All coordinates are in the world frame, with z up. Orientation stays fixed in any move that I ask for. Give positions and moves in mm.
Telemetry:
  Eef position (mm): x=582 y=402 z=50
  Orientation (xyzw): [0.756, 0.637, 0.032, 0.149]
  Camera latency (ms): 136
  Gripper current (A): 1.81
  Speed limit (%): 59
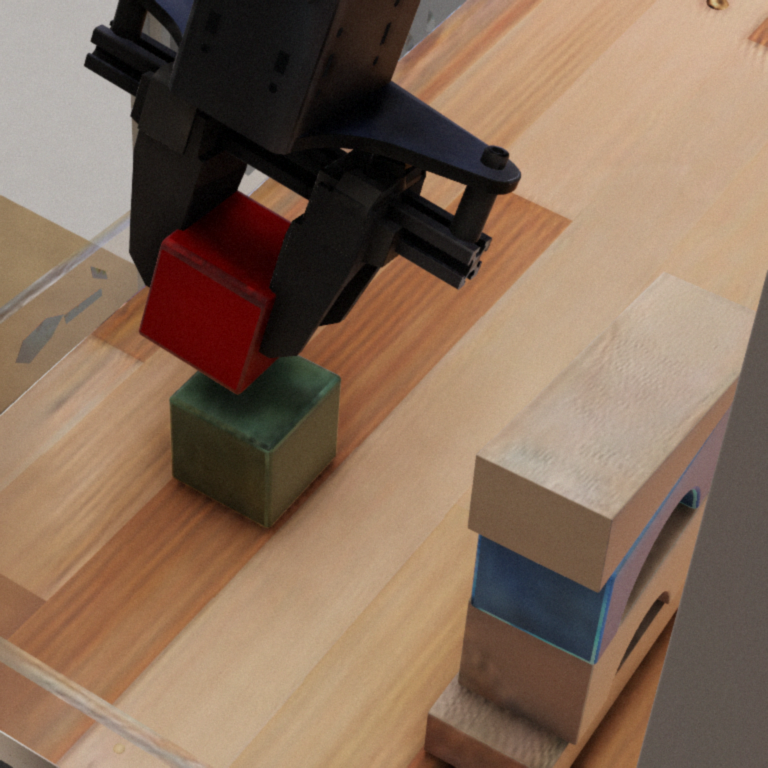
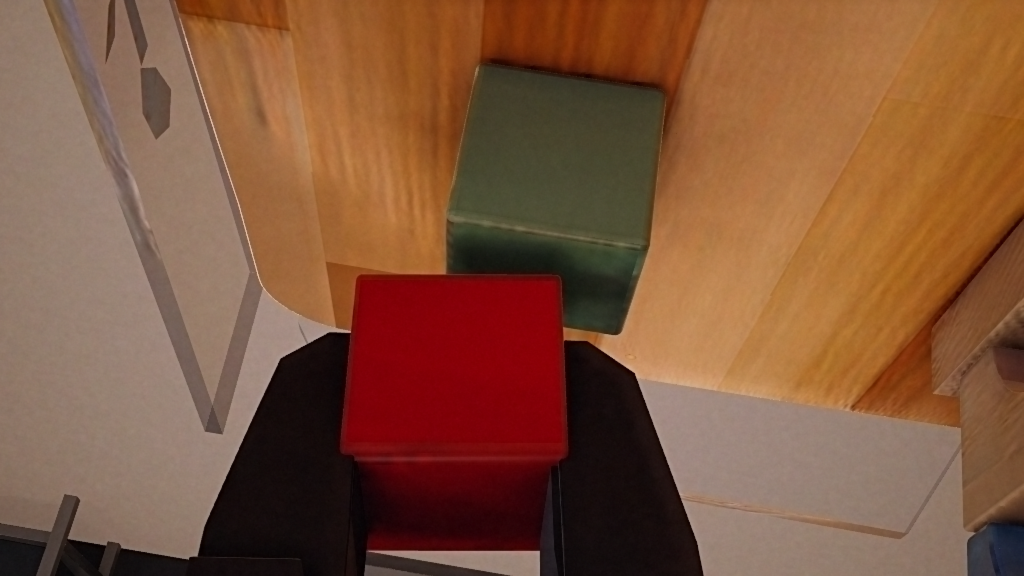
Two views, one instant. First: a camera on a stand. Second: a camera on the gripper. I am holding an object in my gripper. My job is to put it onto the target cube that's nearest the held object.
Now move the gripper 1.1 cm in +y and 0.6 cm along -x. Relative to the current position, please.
x=-6 y=11 z=0
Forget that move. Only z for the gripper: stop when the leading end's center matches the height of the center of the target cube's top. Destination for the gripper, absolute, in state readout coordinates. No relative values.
x=582 y=402 z=40
